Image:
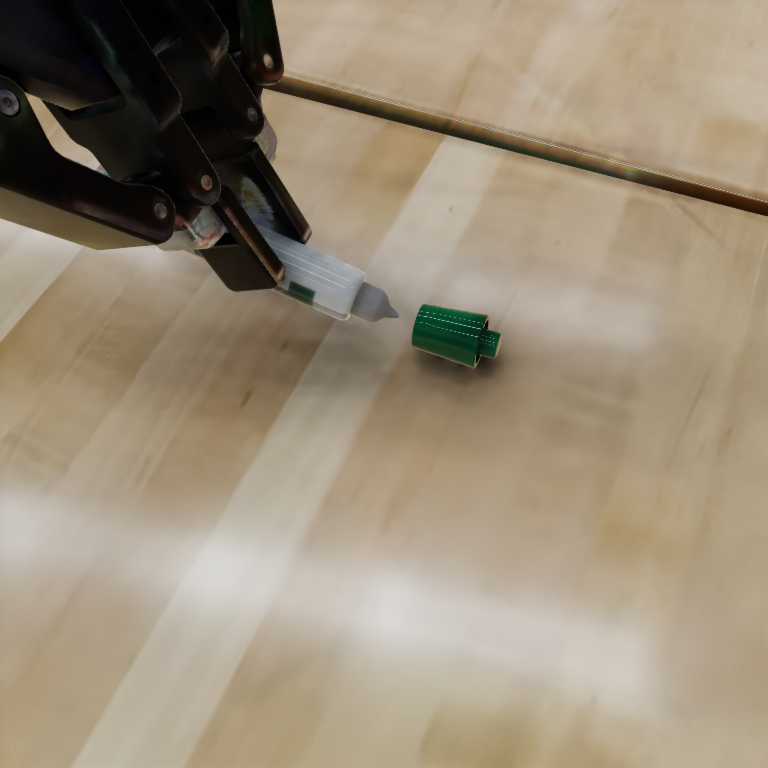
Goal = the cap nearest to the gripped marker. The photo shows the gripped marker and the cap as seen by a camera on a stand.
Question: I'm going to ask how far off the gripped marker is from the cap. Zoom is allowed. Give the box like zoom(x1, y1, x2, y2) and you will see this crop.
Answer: zoom(260, 210, 440, 390)
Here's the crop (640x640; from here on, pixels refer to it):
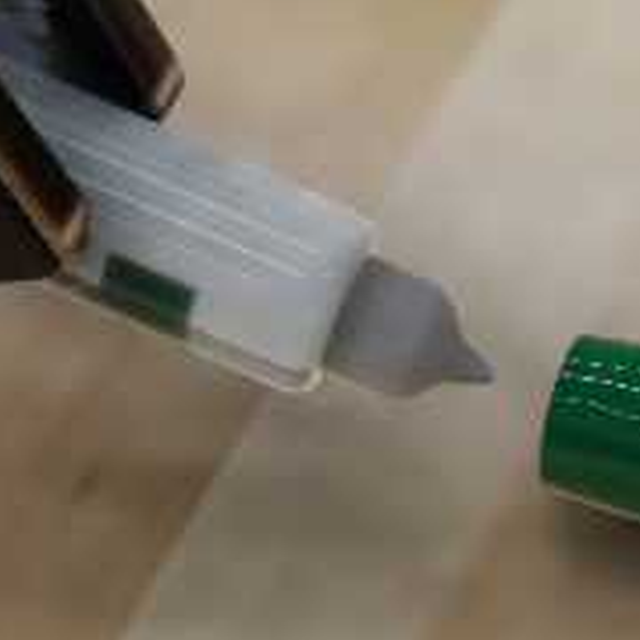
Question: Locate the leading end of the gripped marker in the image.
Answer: [494, 379]
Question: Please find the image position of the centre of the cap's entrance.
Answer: [563, 409]
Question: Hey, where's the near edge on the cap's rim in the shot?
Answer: [549, 405]
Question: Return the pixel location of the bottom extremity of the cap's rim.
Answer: [545, 480]
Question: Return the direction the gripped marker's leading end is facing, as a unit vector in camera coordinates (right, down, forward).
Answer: [0.91, 0.41, -0.01]
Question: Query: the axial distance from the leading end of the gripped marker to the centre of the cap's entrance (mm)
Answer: 6
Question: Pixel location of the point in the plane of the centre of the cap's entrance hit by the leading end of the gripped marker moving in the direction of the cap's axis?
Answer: [554, 394]
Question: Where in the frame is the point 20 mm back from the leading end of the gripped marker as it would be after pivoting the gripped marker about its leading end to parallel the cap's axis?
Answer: [291, 326]
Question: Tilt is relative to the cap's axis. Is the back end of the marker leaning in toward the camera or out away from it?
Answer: toward
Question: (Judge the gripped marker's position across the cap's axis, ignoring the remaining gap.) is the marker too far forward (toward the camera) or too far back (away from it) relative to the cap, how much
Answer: too far forward, 6 mm
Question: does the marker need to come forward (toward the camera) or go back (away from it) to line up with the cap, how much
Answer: back, 6 mm
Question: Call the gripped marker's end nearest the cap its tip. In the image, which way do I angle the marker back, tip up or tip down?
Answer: Tip up
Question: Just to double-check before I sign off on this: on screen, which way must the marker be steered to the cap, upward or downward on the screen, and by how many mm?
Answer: Downward, 1 mm
